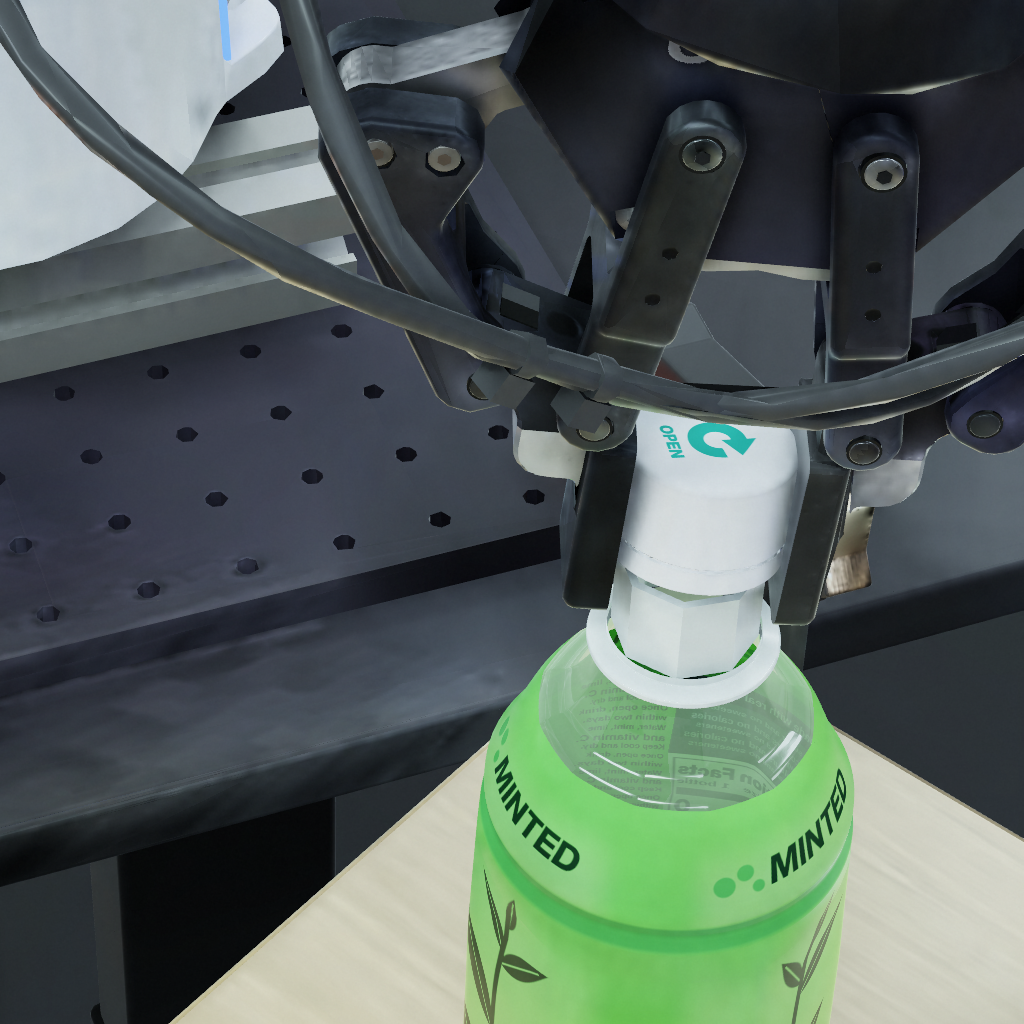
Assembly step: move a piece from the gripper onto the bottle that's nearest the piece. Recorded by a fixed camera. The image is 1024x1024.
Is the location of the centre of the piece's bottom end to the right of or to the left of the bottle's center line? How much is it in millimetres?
0.0 mm
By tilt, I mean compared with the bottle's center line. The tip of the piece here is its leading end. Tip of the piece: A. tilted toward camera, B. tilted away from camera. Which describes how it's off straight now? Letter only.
A
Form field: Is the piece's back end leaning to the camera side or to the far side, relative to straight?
The back end leans 8° to the far side.
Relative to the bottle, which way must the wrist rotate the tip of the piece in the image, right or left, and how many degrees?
Right, 3 degrees
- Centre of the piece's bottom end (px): (693, 541)
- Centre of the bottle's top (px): (692, 555)
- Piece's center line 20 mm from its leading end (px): (710, 442)
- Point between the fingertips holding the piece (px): (685, 576)
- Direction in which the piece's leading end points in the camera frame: [-0.11, 0.80, 0.59]
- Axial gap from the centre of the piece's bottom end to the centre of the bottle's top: 2.9 mm
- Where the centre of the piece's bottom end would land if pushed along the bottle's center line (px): (692, 554)
